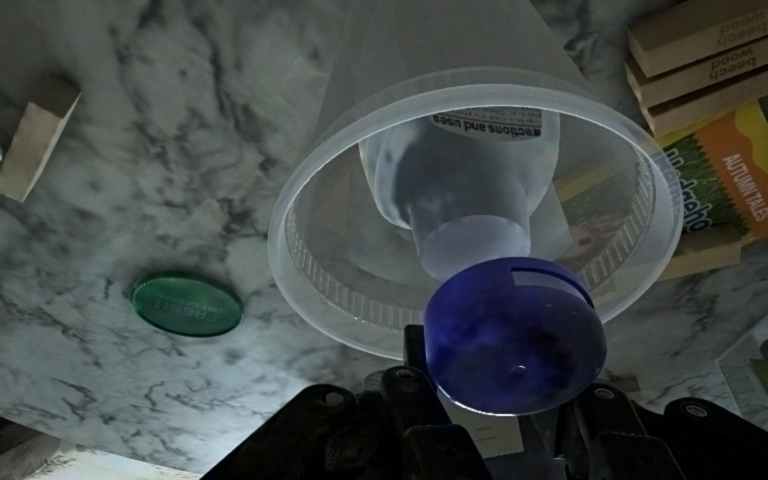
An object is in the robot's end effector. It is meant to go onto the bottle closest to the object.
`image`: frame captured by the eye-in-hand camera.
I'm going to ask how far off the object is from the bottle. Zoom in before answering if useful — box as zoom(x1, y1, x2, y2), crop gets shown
zoom(380, 160, 650, 430)
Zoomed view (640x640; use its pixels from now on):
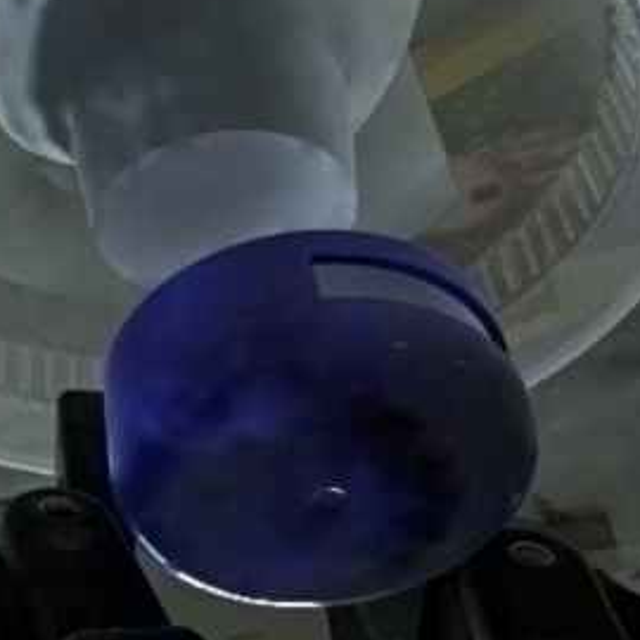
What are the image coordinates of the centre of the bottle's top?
[223, 221]
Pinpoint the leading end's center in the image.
[298, 377]
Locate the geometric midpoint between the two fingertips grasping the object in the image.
[215, 457]
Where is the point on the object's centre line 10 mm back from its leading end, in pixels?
[316, 453]
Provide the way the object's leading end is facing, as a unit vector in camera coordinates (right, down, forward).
[0.01, -0.61, 0.79]
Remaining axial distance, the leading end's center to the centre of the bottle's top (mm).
22.2 mm
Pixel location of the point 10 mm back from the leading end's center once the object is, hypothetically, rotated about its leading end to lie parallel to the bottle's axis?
[314, 465]
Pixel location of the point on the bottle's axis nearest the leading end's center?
[249, 385]
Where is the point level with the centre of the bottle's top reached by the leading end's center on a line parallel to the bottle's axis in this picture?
[266, 213]
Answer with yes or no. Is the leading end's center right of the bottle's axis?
yes
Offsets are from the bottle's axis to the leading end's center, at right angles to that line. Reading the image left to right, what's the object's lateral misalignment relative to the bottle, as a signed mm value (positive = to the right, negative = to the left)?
+5.0 mm
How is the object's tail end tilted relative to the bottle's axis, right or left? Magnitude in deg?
right, 1.8°
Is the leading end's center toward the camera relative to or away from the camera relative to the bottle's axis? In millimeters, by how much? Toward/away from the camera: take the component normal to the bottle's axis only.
toward, 0.2 mm
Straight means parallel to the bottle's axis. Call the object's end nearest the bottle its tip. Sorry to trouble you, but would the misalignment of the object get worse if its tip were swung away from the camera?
Yes
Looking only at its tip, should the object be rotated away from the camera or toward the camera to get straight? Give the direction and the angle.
Toward the camera, 10.6°
